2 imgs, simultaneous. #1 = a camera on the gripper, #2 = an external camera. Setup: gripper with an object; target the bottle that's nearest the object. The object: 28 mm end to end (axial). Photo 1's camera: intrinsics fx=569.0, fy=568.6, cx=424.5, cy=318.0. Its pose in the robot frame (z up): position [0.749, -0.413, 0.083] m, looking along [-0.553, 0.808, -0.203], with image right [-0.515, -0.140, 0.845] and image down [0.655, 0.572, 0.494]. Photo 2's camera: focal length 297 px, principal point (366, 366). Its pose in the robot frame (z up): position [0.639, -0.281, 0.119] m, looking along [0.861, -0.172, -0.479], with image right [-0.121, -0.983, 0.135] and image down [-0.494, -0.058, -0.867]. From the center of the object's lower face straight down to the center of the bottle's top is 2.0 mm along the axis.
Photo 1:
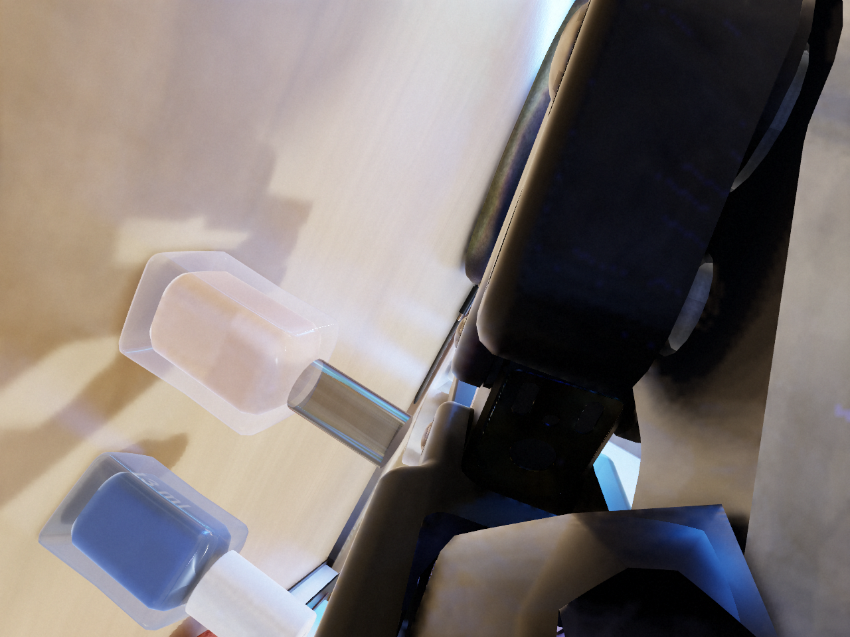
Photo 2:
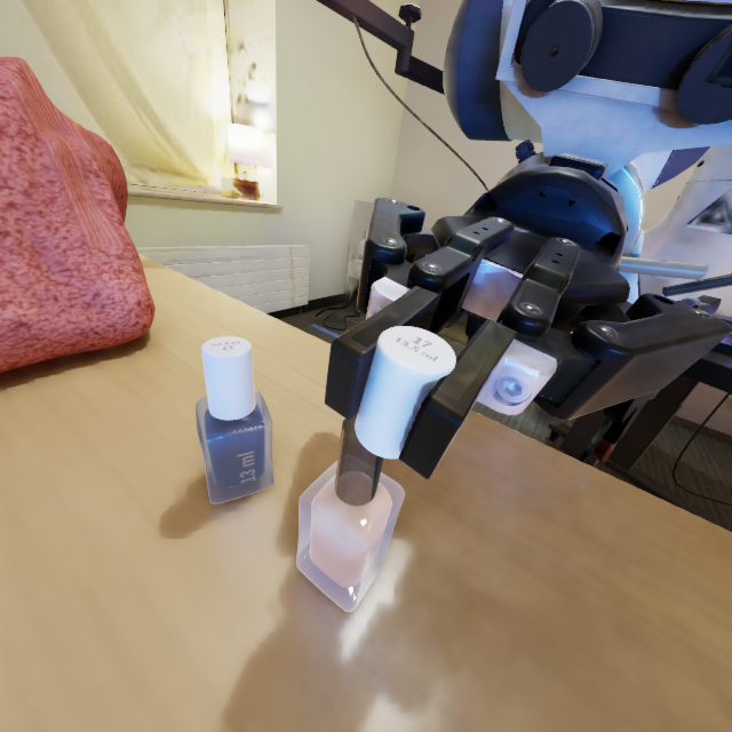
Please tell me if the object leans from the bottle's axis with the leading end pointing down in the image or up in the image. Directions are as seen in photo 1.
down
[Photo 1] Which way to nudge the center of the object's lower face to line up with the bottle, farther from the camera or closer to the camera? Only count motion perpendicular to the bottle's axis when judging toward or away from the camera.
farther
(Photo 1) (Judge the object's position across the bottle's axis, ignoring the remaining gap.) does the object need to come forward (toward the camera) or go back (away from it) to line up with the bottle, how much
back, 2.8 mm
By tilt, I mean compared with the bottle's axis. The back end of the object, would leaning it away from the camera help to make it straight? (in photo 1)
No
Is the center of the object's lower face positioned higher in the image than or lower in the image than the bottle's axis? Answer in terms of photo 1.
higher
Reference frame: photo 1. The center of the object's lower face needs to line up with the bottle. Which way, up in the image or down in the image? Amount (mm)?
down, 5.5 mm
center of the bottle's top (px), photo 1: (397, 442)
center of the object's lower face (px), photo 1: (416, 424)
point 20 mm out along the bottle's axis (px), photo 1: (475, 493)
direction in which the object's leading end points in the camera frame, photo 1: [-0.93, -0.35, 0.13]
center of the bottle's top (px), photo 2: (366, 426)
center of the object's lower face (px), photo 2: (386, 430)
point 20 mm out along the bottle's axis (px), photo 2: (377, 362)
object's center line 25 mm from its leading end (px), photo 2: (414, 356)
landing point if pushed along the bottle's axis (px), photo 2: (385, 436)
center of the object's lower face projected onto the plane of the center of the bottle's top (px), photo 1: (409, 419)
